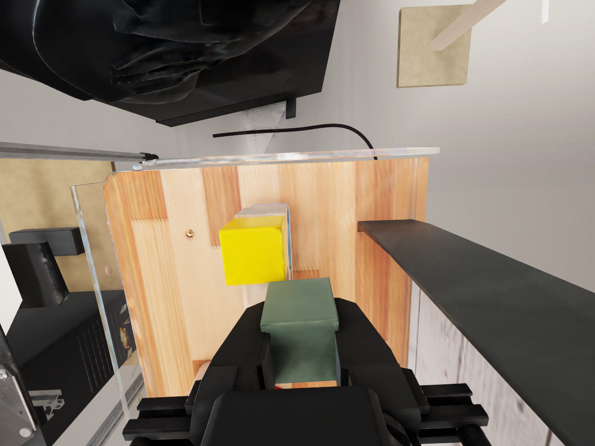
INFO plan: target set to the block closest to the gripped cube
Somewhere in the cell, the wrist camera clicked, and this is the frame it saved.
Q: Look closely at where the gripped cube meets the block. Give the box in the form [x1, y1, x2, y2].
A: [210, 170, 440, 400]
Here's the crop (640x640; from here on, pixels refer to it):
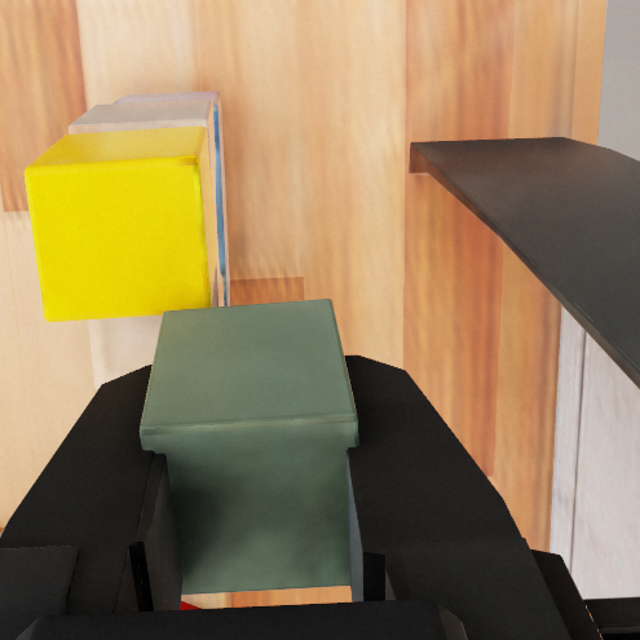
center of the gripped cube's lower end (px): (254,377)
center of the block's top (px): (153,324)
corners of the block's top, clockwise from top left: (79,260), (216,254), (224,386), (93,392)
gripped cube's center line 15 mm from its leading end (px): (255,440)
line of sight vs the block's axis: 28°
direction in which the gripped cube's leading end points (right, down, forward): [0.00, -0.33, 0.94]
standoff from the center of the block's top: 31.9 mm
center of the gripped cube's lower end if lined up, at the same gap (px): (132,409)
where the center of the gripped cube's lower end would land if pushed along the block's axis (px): (250,298)
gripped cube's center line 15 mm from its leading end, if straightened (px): (256,430)

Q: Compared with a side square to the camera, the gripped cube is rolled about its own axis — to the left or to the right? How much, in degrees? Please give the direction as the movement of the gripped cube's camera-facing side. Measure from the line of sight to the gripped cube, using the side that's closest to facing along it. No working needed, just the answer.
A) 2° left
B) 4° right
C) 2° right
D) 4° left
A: D

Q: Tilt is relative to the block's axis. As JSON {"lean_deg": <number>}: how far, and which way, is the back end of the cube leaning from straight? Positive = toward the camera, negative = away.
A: {"lean_deg": -7}

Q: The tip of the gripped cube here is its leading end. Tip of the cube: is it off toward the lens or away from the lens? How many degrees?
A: Toward the lens, 7°

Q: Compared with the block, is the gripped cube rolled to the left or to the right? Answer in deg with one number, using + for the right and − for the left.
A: -2

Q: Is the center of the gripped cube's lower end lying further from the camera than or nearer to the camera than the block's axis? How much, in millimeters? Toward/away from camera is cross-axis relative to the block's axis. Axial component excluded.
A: nearer, 8.5 mm
